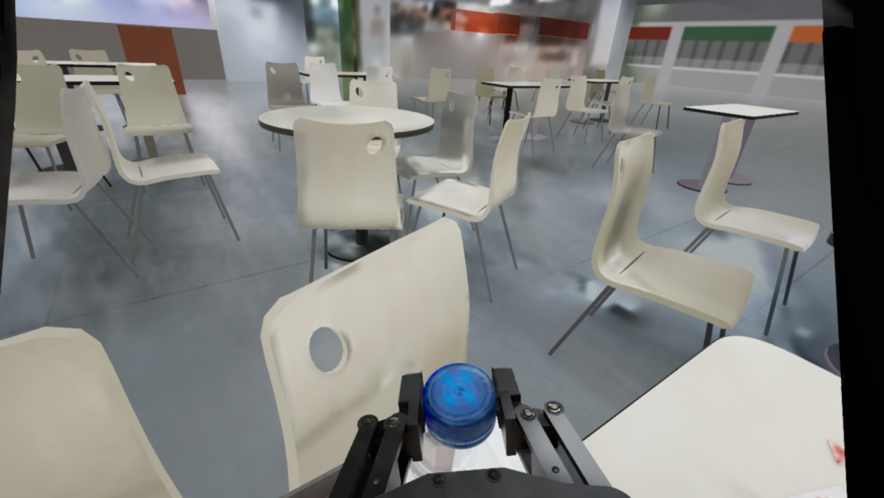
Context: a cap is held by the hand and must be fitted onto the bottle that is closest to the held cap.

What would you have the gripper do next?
Swing the cap's top 6° right and 7° away from the camera, pivoting on its leading end. Move the cap 6 mm left and 3 mm away from the camera. Then push it straight on.

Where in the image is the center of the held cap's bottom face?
(460, 415)

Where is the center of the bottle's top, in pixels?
(445, 424)

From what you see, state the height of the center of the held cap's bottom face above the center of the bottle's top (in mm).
11

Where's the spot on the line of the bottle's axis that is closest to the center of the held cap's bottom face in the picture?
(447, 408)
